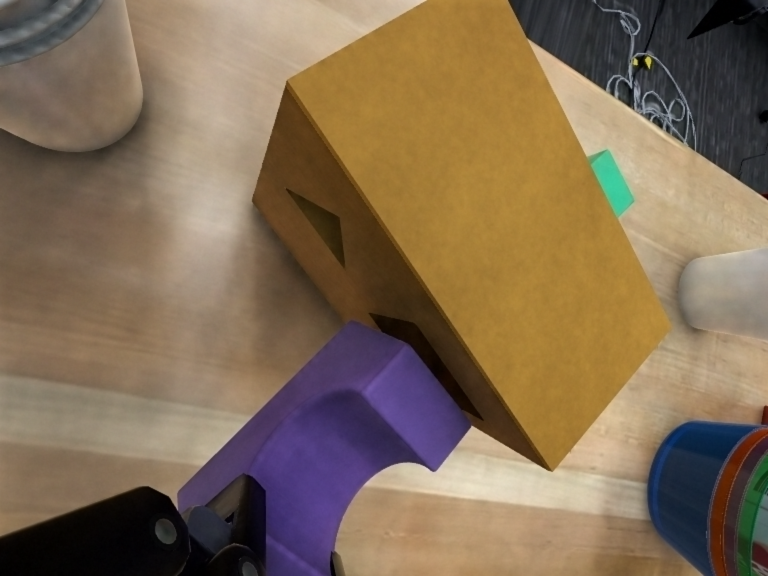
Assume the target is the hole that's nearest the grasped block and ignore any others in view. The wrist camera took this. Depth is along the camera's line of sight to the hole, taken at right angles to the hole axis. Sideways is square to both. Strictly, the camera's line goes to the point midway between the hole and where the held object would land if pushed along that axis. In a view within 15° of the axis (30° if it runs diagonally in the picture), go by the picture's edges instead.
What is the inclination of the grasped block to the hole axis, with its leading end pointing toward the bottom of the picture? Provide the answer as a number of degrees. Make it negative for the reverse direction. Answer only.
-5
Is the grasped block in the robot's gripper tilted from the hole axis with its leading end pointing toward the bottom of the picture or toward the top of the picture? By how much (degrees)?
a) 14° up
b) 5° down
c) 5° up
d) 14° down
c
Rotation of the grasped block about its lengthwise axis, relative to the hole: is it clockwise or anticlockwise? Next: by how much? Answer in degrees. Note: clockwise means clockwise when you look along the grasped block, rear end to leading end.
Clockwise, 8°
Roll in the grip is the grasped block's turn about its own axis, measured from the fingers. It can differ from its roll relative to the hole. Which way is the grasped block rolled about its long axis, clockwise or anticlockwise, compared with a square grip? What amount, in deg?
Clockwise, 9°
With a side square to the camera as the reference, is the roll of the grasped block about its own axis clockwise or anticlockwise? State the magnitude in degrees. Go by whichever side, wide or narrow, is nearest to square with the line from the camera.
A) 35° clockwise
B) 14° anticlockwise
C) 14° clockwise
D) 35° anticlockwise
A
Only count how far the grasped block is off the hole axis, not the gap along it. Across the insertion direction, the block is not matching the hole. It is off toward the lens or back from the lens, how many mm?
Toward the lens, 3.3 mm.
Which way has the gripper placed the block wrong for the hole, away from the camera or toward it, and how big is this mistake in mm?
Toward the camera, 3.3 mm.
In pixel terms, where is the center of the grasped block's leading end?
(408, 367)
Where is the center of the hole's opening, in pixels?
(420, 361)
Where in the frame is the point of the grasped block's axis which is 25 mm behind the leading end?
(355, 426)
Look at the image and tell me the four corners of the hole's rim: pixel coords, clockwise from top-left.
(367, 312), (415, 322), (485, 422), (423, 388)
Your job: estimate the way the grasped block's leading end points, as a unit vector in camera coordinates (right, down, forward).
[0.68, -0.68, 0.29]
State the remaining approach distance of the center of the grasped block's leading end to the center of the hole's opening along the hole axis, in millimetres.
5.0 mm
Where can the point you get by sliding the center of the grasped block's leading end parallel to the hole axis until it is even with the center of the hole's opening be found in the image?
(419, 357)
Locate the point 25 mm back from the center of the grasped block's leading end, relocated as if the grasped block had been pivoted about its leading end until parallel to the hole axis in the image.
(351, 420)
